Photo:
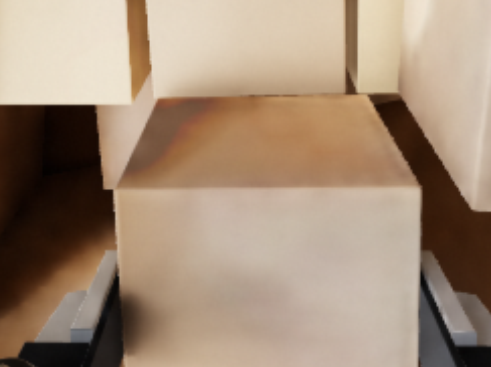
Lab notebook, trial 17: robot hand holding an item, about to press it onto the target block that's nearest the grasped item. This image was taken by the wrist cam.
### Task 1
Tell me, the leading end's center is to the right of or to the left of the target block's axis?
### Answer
Right
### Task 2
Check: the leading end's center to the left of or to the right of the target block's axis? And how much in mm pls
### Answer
Right, 34 mm
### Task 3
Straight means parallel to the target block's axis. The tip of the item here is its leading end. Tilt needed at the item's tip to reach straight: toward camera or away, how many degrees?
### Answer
Toward, 3°
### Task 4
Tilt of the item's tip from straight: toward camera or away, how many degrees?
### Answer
Away, 3°
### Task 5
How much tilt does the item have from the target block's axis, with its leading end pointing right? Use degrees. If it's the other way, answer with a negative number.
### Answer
0
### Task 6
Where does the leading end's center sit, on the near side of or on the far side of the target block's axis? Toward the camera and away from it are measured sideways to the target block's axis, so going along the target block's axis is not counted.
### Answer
Near side
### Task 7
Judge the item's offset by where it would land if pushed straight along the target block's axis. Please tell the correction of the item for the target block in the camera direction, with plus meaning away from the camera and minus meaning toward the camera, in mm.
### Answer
+10 mm
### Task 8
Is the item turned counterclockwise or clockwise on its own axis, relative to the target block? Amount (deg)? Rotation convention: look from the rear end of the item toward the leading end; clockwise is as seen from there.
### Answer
Clockwise, 1°
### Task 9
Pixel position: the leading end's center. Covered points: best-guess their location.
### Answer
(263, 189)
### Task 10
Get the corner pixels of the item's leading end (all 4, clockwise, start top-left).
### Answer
(157, 96), (367, 94), (366, 278), (166, 278)
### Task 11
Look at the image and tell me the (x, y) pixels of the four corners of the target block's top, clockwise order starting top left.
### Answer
(90, 59), (243, 56), (248, 190), (102, 191)
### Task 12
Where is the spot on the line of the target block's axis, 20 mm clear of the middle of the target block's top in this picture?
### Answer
(162, 150)
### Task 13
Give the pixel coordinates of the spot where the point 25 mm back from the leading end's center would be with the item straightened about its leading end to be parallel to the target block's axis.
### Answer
(263, 241)
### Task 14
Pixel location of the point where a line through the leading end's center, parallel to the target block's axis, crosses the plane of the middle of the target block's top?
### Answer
(263, 118)
